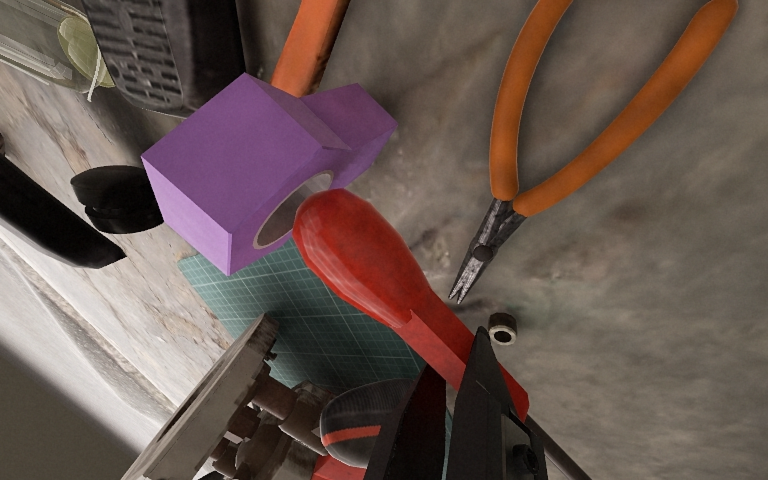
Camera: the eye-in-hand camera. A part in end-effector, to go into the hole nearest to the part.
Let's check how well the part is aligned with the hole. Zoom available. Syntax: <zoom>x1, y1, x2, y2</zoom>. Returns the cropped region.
<zoom>180, 60, 540, 420</zoom>
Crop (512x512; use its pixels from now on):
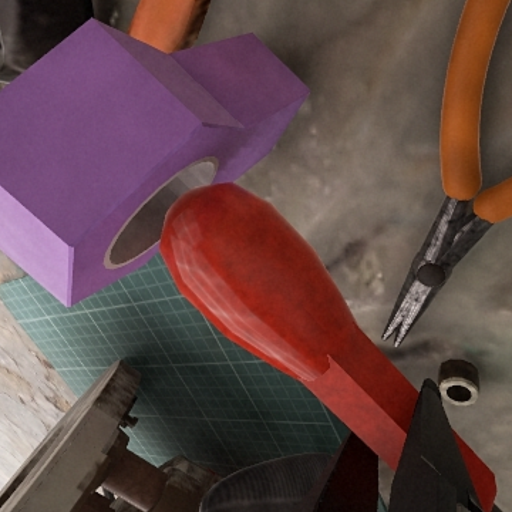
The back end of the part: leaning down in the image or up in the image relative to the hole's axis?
down
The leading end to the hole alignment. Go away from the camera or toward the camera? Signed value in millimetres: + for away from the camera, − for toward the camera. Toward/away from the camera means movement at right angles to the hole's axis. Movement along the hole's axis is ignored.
2.0
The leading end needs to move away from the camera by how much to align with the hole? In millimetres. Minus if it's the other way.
2.0
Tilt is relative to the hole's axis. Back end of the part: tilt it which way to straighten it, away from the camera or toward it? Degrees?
Away from the camera, 5.3°
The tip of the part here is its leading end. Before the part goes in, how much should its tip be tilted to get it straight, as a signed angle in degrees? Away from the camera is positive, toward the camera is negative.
-5.3°
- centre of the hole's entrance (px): (165, 213)
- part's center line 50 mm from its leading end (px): (310, 331)
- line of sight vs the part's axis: 71.6 degrees
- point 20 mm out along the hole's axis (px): (218, 261)
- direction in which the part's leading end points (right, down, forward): [-0.70, -0.71, 0.02]
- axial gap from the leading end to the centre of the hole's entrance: 2.3 mm
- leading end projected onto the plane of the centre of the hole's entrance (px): (178, 198)
